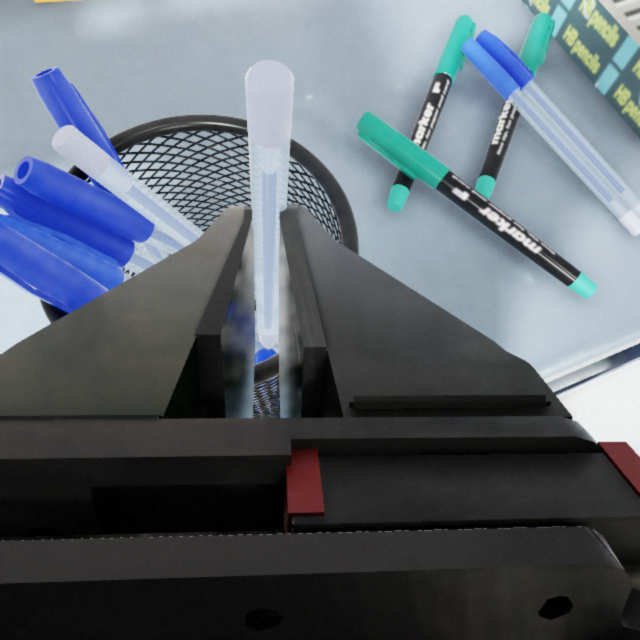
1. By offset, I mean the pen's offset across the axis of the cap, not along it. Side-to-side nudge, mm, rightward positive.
-0.9 mm
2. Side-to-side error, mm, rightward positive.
0.9 mm
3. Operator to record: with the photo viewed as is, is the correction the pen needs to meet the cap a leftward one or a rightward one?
Leftward
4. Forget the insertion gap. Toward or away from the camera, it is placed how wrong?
Too far away from the camera
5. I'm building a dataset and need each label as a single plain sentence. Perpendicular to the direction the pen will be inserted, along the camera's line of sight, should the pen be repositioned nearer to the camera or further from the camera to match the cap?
It should be repositioned nearer to the camera.
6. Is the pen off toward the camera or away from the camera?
away from the camera
